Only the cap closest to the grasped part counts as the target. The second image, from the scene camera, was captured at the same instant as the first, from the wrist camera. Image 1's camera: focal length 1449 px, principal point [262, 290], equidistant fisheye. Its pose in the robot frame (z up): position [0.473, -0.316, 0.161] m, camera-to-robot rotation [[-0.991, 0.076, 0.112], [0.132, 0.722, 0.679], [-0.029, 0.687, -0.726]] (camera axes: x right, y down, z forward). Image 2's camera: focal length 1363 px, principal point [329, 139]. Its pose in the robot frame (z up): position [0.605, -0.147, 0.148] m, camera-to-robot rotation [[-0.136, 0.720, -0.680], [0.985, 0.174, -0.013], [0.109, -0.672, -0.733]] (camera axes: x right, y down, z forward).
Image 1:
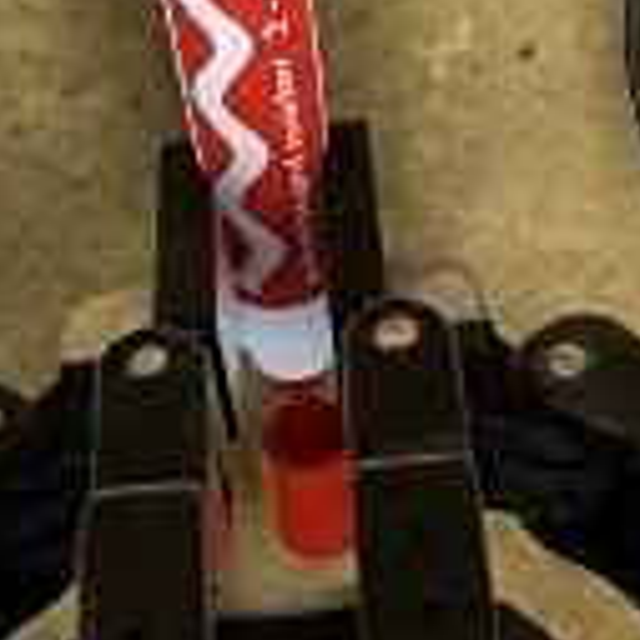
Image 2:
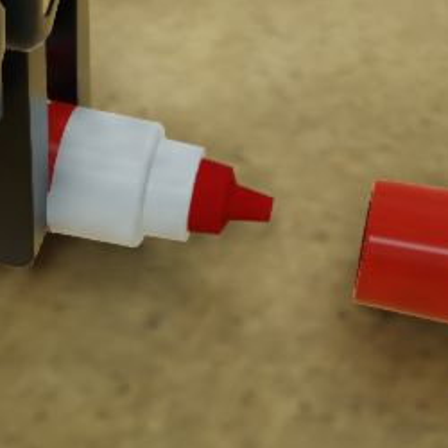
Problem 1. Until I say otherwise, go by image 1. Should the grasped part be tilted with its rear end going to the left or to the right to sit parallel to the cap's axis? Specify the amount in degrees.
0°
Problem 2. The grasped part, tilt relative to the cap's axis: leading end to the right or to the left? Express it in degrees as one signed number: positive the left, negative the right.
0
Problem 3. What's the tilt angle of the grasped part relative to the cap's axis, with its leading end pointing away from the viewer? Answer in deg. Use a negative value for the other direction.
1
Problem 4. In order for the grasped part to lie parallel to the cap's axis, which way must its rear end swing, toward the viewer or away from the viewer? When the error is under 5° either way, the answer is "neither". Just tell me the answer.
neither
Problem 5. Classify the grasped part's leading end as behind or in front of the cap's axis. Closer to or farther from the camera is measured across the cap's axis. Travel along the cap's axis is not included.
in front
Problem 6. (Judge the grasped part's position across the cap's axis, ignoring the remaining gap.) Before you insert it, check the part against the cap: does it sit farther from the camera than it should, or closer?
Closer
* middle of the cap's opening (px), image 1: [310, 433]
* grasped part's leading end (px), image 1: [302, 393]
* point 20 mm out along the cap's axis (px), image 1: [296, 347]
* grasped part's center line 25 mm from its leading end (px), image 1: [283, 276]
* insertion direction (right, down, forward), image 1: [0.13, 0.72, 0.68]
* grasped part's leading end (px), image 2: [271, 209]
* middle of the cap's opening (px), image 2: [363, 240]
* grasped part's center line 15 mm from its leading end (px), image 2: [157, 187]
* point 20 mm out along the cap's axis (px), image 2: [212, 213]
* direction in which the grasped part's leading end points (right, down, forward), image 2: [0.98, 0.19, 0.00]
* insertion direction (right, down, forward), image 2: [0.98, 0.18, -0.01]
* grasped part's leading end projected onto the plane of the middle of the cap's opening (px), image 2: [366, 226]
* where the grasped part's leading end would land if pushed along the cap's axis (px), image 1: [311, 445]
